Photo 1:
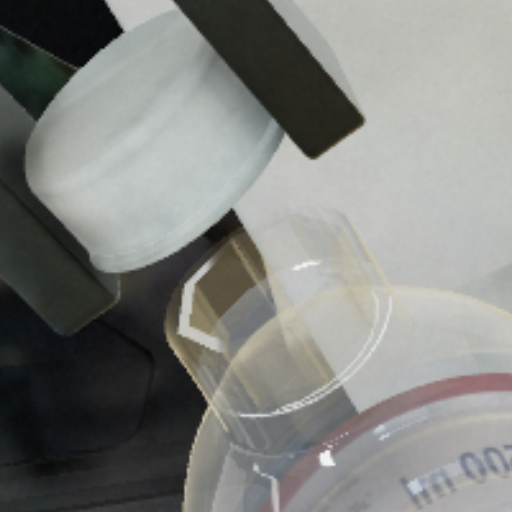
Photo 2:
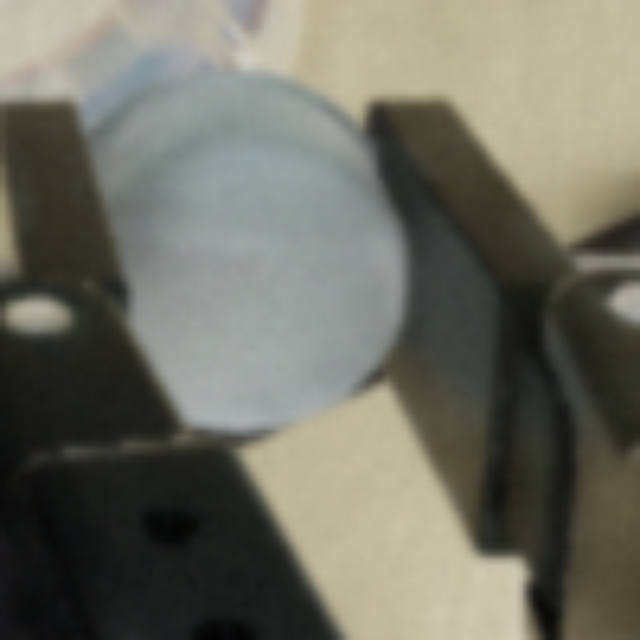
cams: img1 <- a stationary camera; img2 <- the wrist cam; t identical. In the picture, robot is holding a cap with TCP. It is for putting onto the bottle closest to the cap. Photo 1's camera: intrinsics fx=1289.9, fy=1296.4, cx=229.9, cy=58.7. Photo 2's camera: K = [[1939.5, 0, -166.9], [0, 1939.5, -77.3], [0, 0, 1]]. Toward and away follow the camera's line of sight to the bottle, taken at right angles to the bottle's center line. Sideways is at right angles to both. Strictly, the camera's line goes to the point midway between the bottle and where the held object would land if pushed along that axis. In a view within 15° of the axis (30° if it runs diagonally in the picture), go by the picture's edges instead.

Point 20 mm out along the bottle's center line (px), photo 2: (235, 236)
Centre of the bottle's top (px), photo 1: (260, 279)
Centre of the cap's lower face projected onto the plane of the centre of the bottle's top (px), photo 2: (157, 140)
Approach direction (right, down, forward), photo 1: [0.46, 0.78, 0.42]
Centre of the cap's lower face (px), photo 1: (185, 167)
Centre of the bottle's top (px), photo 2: (161, 139)
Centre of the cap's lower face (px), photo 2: (220, 223)
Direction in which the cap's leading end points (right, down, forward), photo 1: [0.60, 0.70, 0.39]
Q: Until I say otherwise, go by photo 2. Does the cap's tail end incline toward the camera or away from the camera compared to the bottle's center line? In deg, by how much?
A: Toward, 6 deg
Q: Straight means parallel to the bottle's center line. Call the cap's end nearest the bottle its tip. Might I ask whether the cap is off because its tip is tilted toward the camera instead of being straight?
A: No
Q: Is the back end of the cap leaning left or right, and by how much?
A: Left, 8°
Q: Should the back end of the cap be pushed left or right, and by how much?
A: Right, 8°
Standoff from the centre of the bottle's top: 17 mm
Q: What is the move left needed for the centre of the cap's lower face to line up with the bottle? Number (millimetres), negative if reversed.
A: 0
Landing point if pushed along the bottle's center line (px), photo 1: (257, 281)
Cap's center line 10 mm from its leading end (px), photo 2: (241, 279)
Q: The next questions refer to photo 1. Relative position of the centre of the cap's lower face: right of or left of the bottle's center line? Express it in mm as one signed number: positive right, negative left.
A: 0
